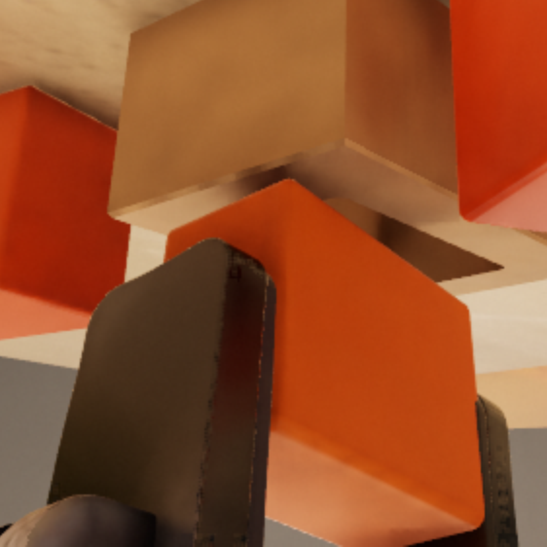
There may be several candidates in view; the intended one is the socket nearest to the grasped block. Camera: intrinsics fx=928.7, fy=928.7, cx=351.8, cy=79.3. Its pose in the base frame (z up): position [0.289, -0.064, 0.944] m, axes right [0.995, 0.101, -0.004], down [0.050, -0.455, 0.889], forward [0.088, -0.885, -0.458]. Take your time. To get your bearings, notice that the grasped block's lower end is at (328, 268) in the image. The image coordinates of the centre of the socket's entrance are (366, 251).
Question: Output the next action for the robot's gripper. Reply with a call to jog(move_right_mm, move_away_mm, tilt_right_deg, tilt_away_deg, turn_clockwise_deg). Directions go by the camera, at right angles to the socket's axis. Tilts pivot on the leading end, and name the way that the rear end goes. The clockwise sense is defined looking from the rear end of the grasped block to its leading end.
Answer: jog(5.1, 17.8, 1, 15, 0)
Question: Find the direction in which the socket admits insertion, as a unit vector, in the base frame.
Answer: [0.00, 0.00, -1.00]
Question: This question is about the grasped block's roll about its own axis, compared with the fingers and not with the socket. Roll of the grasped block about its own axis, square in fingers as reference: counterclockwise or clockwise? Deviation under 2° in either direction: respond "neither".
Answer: neither
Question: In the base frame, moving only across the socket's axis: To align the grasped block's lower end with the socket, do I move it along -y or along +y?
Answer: -y
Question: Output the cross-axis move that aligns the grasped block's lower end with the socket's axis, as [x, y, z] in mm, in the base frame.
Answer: [6.8, -17.3, 0.0]
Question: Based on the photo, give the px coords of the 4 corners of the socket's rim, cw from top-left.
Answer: (204, 231), (338, 194), (509, 269), (386, 292)
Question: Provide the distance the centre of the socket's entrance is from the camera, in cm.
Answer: 13.7 cm
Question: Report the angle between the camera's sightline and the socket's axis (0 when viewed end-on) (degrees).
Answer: 73.2°
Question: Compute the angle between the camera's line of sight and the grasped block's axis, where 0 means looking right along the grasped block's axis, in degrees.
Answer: 59.4°
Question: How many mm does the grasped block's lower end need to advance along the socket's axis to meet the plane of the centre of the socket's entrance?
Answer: 7.6 mm
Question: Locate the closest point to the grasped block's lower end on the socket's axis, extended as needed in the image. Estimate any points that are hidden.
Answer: (366, 304)
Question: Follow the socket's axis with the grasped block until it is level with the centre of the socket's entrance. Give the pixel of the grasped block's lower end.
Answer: (329, 210)
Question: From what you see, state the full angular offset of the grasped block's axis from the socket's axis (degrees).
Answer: 15.0°
